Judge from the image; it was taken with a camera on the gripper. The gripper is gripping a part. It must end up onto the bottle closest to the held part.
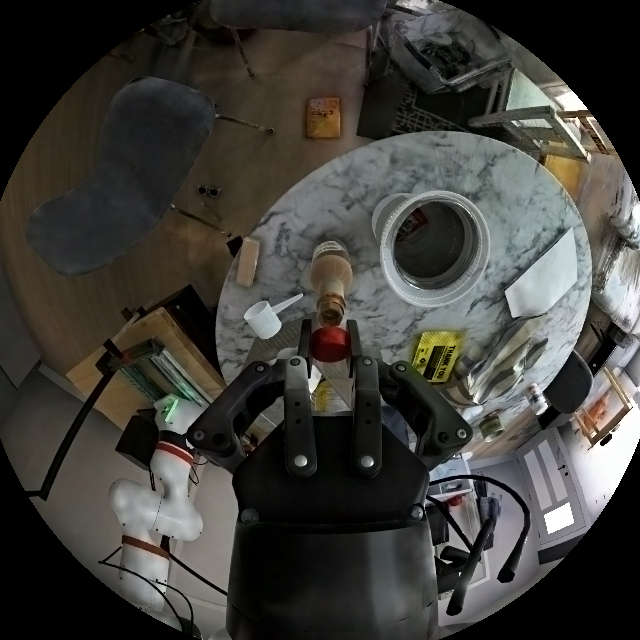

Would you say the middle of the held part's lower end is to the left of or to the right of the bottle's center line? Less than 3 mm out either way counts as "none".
none
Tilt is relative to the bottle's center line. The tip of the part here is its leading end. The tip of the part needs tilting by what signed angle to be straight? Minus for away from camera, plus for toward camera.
-13°
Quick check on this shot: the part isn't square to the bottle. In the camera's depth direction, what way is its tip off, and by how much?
Toward the camera, 13°
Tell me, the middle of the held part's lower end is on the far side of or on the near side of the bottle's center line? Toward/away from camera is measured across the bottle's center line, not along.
Near side
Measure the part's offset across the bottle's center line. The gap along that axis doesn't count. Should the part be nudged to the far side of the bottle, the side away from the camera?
Yes
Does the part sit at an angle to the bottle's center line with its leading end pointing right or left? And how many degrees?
0°
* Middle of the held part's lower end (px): (329, 337)
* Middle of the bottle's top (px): (329, 318)
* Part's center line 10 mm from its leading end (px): (329, 349)
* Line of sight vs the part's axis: 53°
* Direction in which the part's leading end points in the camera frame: [0.04, -0.75, 0.66]
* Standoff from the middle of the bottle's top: 36.4 mm
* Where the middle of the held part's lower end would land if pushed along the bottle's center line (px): (329, 308)
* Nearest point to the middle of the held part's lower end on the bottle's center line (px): (329, 348)
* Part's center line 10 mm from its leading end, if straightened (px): (329, 347)
